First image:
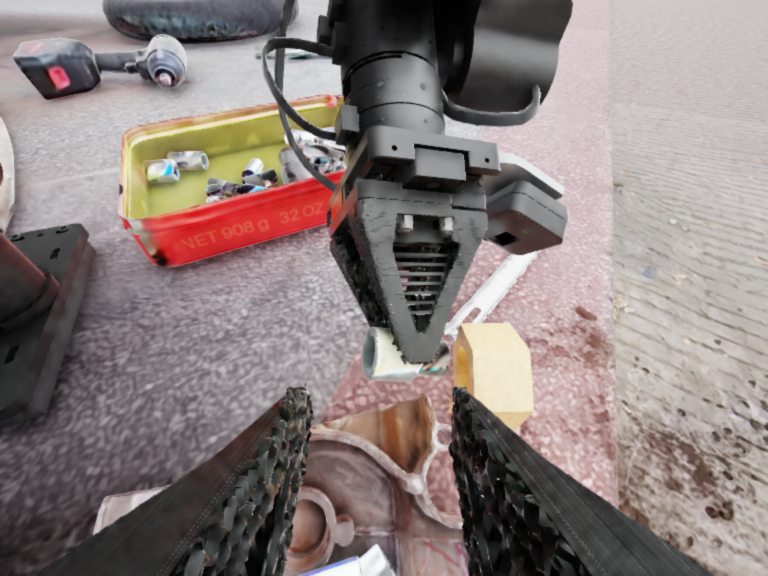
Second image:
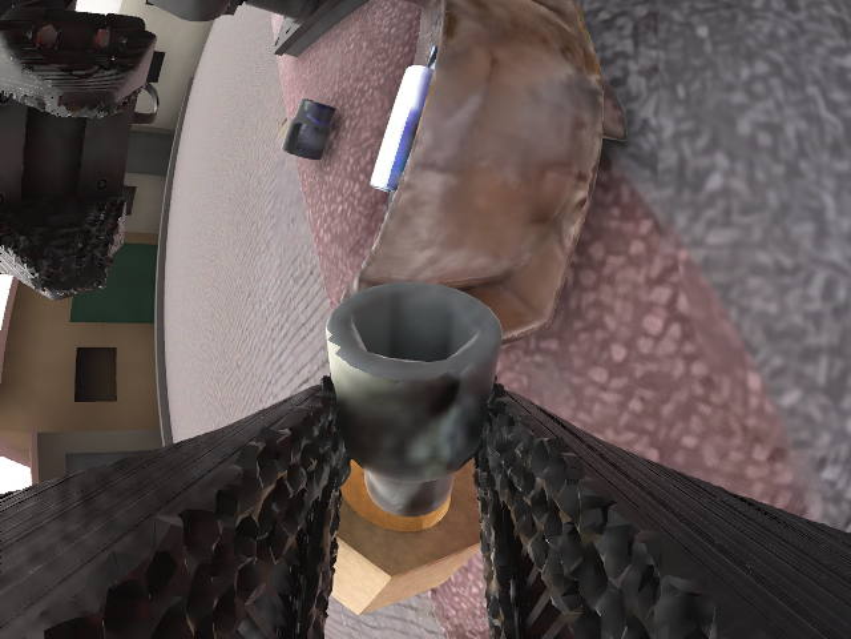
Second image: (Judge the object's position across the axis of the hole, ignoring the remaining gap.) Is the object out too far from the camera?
No

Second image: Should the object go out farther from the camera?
Yes

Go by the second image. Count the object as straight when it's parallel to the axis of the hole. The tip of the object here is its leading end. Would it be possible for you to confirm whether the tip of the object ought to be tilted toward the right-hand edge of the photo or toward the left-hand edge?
It ought to be tilted toward the left-hand edge.

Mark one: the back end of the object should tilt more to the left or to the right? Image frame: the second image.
right

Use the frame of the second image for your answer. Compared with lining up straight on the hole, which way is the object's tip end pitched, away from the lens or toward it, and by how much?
Away from the lens, 12°
